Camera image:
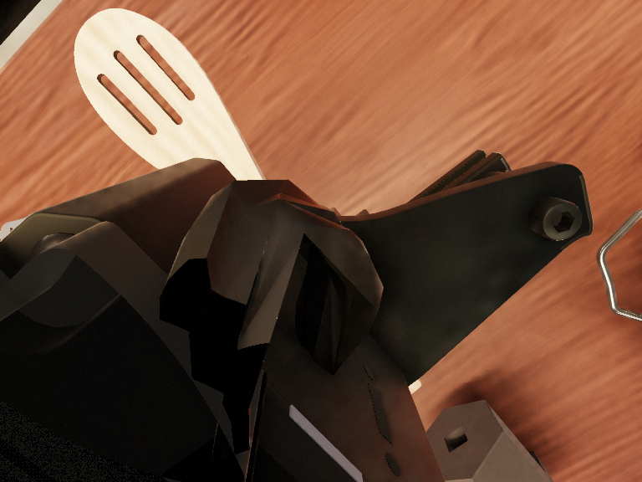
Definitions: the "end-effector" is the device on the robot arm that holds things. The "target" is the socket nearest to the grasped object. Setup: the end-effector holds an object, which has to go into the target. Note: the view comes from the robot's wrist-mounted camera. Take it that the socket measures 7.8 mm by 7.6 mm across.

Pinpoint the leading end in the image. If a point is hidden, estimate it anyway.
(413, 386)
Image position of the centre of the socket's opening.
(455, 439)
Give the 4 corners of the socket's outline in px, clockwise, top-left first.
(443, 437), (461, 425), (468, 440), (449, 452)
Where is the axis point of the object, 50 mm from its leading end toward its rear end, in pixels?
(318, 280)
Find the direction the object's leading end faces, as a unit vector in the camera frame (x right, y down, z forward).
[0.64, 0.74, 0.21]
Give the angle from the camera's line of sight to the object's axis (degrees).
54°
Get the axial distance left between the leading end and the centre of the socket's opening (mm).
25 mm
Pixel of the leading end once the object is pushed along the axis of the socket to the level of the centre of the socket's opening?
(458, 438)
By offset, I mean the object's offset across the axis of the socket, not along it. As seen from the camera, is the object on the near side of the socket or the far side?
near
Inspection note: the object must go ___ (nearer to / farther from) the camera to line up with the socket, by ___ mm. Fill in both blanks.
Farther from, 1 mm
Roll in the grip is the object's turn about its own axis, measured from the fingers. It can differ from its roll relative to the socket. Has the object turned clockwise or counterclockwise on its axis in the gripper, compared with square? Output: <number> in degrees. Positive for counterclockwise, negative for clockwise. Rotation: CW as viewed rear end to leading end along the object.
1
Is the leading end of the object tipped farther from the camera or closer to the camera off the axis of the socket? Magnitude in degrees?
farther, 8°
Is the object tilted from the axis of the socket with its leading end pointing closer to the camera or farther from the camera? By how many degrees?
farther, 8°
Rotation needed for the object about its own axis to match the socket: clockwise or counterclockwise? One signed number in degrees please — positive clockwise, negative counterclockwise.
1
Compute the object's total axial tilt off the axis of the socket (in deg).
8°
